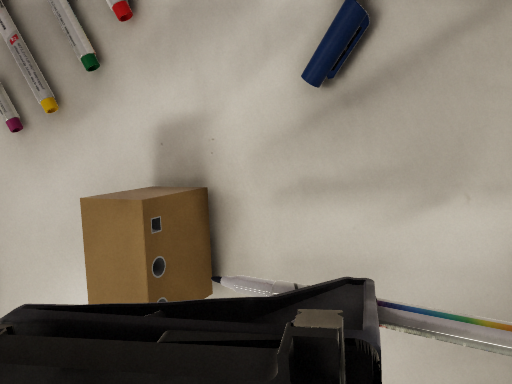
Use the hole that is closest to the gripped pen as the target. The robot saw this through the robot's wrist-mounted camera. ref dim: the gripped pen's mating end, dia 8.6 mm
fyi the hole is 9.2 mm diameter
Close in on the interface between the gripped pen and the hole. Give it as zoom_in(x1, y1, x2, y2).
zoom_in(120, 170, 300, 350)
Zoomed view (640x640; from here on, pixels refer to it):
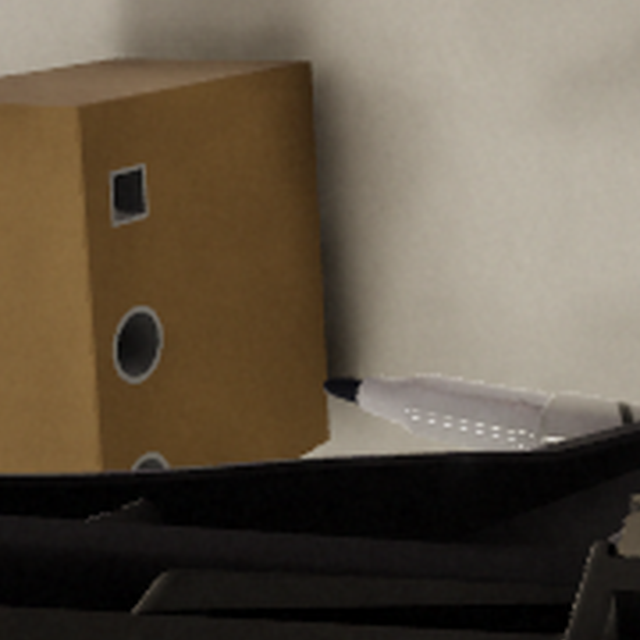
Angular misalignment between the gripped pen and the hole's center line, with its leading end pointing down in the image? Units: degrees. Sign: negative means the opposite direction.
-4
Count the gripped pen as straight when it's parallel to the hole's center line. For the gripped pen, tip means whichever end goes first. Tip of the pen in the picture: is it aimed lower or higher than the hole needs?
higher
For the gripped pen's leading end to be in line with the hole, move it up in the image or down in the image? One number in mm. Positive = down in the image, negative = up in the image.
-2.4
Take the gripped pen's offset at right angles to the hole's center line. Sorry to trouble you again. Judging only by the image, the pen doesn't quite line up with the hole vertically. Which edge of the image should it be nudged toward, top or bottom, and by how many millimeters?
Top, 2.4 mm
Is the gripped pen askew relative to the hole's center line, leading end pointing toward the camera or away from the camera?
Away
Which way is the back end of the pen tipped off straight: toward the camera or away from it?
The back end is tipped toward the camera.
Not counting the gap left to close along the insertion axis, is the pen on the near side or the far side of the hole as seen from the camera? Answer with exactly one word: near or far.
far
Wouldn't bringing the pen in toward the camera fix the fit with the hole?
Yes
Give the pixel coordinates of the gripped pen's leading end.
(325, 384)
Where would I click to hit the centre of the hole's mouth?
(138, 344)
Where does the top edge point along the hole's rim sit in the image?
(143, 312)
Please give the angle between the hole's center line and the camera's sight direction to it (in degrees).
52°
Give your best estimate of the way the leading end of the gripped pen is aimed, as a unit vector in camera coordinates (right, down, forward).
[-0.84, -0.06, 0.54]
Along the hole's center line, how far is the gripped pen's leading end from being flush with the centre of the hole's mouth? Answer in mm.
31.0 mm
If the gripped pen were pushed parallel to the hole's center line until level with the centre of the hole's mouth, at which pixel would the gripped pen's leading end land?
(141, 362)
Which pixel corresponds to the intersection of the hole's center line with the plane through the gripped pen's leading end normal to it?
(322, 365)
